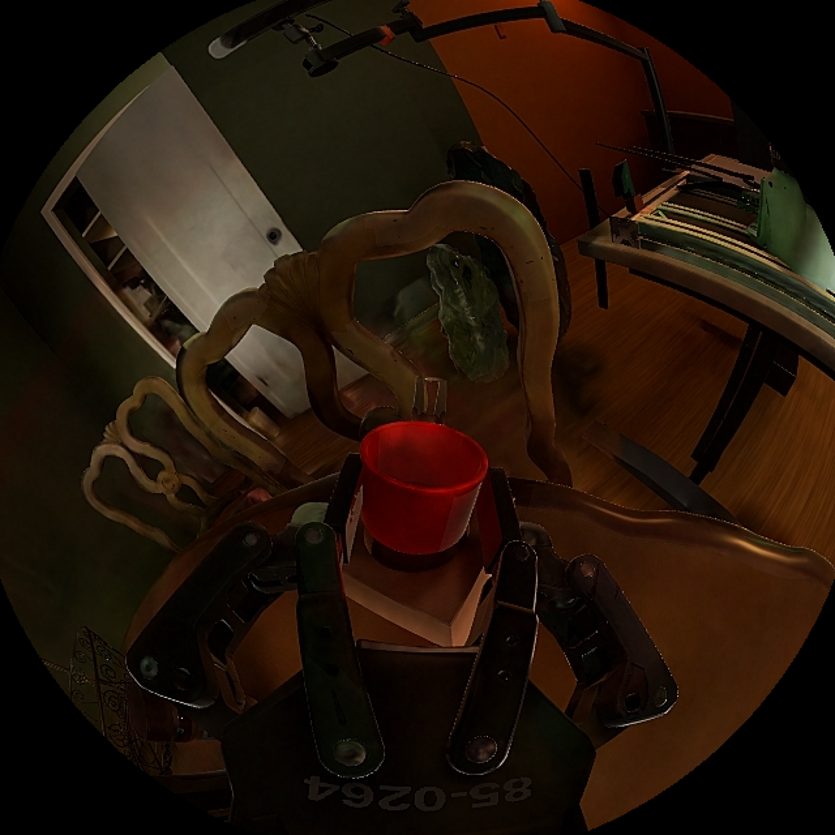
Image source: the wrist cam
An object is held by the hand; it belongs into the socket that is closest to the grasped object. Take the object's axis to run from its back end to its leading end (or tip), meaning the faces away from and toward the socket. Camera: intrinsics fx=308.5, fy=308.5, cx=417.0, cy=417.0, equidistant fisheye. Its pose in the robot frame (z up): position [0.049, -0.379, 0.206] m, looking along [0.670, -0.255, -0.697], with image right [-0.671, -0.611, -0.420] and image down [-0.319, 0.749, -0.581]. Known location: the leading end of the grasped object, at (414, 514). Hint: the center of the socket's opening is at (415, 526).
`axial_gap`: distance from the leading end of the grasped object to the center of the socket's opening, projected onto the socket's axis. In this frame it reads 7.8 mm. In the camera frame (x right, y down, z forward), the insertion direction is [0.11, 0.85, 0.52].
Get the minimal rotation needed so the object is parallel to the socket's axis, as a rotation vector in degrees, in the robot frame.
[-14, 5, 2]
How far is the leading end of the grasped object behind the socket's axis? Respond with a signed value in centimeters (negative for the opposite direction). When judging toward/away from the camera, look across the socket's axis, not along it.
0.1
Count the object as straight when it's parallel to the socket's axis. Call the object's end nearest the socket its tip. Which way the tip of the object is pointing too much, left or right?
It points too much to the left.
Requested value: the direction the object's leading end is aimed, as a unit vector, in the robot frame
[0.09, 0.64, -0.77]
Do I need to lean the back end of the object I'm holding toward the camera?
Yes.
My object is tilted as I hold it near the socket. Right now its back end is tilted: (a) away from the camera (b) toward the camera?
a
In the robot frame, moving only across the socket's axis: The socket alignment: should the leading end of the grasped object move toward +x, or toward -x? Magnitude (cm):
0.1 cm -x
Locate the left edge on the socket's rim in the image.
(363, 535)
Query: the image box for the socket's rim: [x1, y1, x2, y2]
[363, 489, 469, 572]
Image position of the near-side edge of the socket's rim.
(424, 571)
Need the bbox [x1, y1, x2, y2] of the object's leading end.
[361, 481, 466, 555]
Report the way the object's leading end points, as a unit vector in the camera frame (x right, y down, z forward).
[-0.12, 0.89, 0.43]
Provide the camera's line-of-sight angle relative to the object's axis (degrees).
46.6
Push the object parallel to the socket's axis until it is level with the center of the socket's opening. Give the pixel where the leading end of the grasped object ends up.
(416, 524)
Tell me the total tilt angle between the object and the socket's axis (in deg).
14.8
